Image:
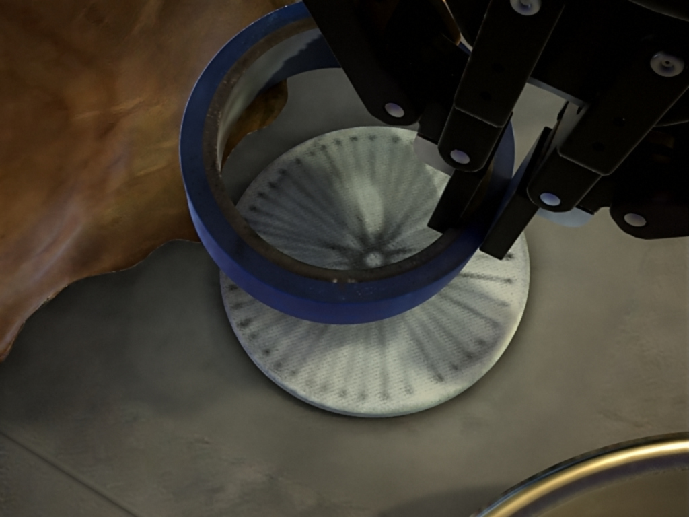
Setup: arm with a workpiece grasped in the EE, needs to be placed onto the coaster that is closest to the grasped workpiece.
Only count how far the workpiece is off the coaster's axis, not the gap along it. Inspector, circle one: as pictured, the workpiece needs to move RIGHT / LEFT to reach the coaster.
Right
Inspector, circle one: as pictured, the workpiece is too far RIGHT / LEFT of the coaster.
Left
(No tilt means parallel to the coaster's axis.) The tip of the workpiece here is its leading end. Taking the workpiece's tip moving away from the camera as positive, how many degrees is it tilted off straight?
4°
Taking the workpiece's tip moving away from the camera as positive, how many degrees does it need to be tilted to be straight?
-4°
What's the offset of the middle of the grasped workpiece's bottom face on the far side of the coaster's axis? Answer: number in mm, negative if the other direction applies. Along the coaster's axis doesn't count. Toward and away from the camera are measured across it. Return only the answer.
+14.6
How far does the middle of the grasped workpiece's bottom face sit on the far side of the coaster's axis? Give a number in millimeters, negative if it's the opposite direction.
+14.6
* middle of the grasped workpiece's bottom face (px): (342, 175)
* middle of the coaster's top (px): (373, 259)
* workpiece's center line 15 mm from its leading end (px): (346, 153)
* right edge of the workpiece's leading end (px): (493, 175)
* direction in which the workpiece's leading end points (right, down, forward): [-0.08, 0.31, 0.95]
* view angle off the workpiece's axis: 24 deg
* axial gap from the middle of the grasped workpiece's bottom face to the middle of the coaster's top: 33.4 mm
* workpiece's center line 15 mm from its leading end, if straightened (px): (340, 150)
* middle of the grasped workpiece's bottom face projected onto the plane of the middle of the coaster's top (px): (345, 220)
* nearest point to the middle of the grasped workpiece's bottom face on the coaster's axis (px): (373, 217)
